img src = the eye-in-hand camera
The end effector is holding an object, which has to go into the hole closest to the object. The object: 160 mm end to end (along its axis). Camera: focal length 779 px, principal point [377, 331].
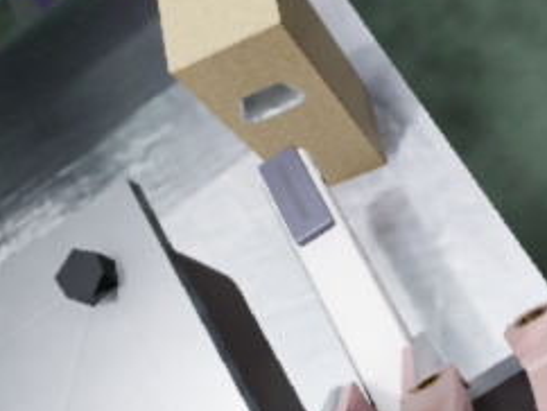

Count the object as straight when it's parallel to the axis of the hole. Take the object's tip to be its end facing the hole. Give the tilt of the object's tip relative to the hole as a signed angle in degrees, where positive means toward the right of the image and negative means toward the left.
-13°

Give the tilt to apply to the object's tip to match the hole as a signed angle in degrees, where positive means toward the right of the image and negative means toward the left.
+13°

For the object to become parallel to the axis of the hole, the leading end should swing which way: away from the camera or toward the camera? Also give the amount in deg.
Toward, 4 degrees

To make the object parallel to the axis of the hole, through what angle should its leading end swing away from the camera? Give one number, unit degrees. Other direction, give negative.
-4

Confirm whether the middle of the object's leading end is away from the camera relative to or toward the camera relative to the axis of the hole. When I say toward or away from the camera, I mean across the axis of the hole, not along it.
Toward
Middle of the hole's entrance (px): [268, 102]
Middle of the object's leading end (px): [279, 162]
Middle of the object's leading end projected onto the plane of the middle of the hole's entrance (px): [266, 96]
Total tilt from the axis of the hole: 14 degrees
